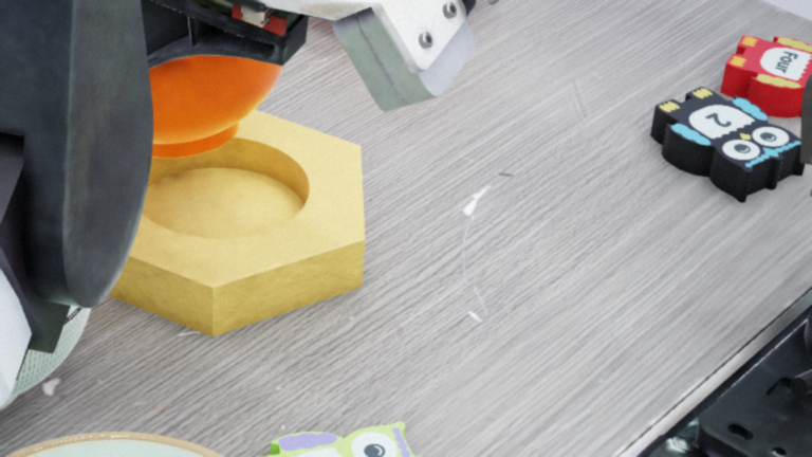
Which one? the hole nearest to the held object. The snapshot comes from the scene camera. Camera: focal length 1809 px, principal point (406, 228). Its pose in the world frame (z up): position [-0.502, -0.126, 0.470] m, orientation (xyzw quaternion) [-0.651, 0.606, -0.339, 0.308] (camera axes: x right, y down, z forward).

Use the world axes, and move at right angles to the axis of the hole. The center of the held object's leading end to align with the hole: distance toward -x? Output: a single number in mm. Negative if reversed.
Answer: 8.5
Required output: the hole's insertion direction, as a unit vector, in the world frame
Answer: [0.00, 0.00, -1.00]
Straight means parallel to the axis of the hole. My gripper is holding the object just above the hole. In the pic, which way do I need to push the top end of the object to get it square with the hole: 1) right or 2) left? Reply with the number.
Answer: 1
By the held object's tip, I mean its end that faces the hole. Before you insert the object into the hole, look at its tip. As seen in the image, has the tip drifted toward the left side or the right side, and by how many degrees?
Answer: The right side, 8 degrees
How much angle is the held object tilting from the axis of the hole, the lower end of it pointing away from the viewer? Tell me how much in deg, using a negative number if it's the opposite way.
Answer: -6
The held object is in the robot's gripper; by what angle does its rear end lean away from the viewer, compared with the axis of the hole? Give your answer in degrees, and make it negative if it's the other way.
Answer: 6
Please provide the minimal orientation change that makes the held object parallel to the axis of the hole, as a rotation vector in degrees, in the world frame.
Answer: [9, -5, 0]
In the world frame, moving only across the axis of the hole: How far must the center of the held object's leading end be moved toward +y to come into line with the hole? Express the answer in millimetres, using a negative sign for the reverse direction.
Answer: -17.6
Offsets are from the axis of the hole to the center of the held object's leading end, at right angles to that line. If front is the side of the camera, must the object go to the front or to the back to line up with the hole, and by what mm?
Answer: To the front, 10.6 mm.
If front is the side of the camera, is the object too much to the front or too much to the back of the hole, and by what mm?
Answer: Too much to the back, 10.6 mm.
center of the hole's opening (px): (219, 185)
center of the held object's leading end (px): (182, 132)
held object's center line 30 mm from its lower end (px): (173, 71)
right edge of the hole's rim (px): (309, 185)
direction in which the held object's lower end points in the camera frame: [0.08, 0.86, 0.50]
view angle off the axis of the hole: 56°
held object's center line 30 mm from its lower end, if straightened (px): (182, 74)
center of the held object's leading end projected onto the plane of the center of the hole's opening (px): (182, 171)
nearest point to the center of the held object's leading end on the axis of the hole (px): (219, 145)
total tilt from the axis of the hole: 10°
